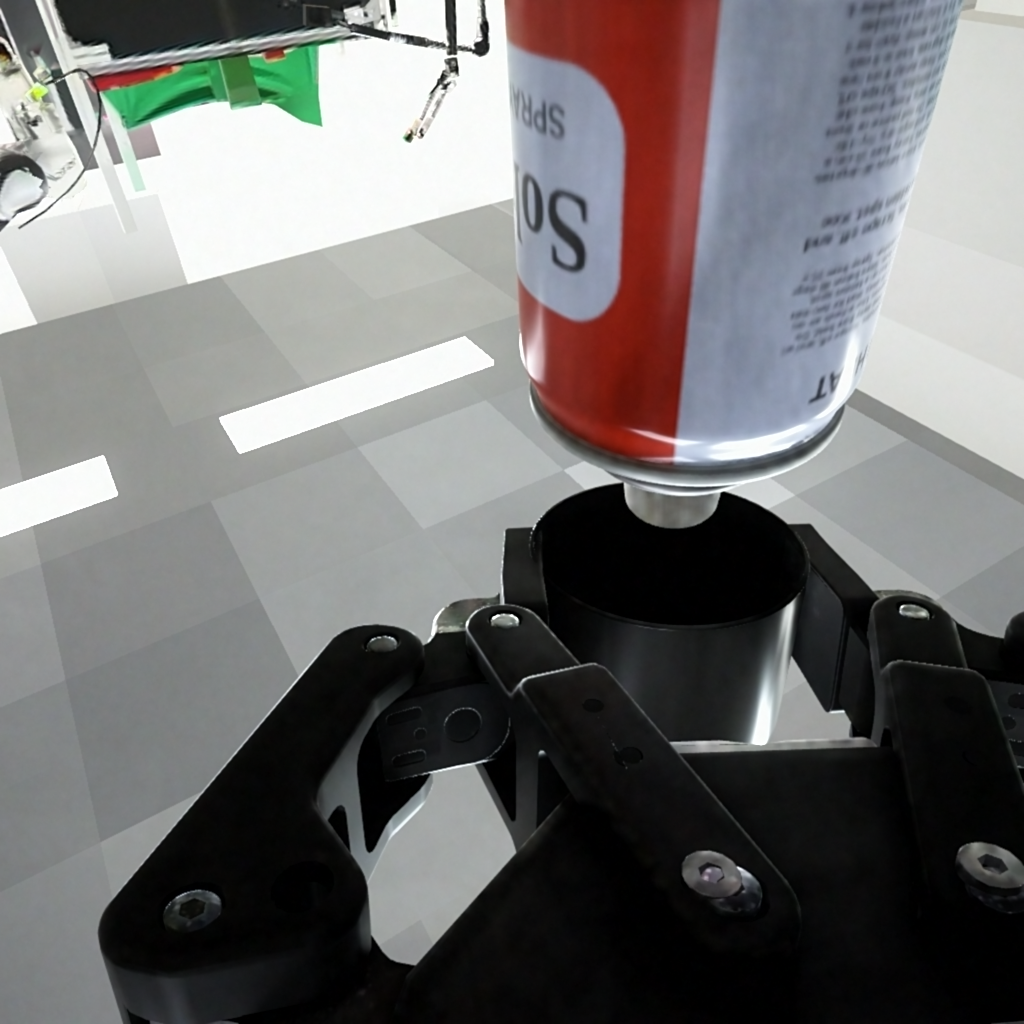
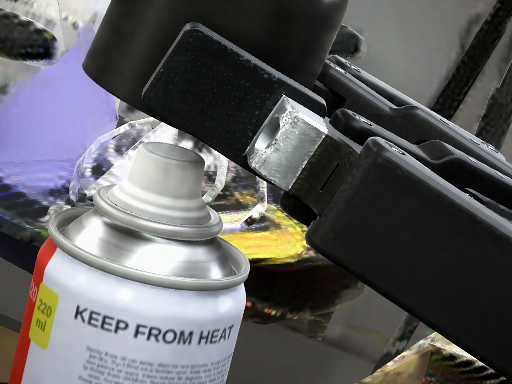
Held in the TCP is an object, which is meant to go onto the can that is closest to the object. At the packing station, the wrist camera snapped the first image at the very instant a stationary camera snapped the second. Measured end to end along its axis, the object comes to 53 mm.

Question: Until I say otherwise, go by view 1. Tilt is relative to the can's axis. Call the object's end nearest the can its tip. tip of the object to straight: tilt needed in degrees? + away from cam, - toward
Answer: -11°
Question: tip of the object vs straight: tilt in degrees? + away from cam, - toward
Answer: +11°
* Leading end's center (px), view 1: (666, 543)
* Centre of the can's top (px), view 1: (670, 500)
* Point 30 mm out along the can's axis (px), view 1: (659, 611)
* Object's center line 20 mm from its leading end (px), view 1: (658, 625)
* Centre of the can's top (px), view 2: (172, 151)
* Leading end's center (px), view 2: (182, 109)
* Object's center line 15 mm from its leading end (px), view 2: (208, 53)
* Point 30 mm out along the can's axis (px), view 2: (201, 32)
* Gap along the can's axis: 11 mm
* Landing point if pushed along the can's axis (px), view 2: (172, 151)
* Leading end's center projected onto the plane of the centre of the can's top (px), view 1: (670, 500)
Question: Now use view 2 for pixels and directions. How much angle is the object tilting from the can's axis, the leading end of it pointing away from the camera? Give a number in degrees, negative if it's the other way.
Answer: -3
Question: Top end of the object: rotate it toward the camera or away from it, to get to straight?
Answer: Toward
